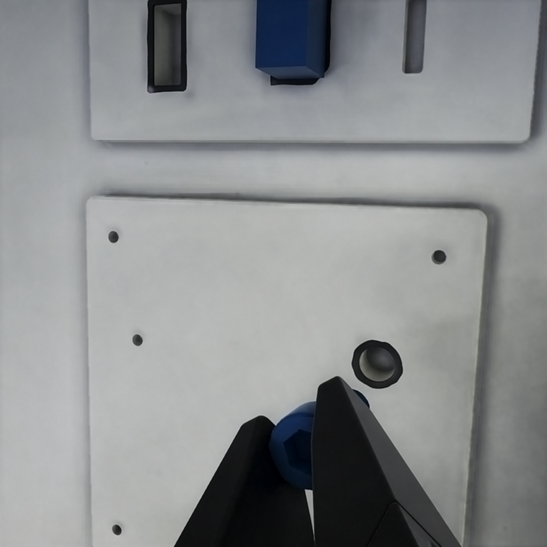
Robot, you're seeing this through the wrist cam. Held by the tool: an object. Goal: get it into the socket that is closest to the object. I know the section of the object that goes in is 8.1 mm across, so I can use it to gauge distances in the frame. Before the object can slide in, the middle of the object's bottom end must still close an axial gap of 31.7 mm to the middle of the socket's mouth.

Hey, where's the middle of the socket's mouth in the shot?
x=376, y=364
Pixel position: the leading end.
x=350, y=407
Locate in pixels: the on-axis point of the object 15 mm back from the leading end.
x=328, y=428
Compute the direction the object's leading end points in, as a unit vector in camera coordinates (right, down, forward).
[0.37, -0.05, 0.93]
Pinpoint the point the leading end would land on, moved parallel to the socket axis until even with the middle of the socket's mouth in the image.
x=378, y=365
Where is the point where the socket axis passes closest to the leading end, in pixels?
x=348, y=406
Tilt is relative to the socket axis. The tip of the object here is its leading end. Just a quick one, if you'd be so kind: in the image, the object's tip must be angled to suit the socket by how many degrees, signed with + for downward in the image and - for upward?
-4.5°
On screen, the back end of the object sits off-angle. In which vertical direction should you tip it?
Down
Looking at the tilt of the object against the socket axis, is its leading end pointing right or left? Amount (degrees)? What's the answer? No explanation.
2.3° right
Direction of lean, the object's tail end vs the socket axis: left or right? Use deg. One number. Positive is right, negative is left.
-2.3
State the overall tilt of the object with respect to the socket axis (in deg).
5.0
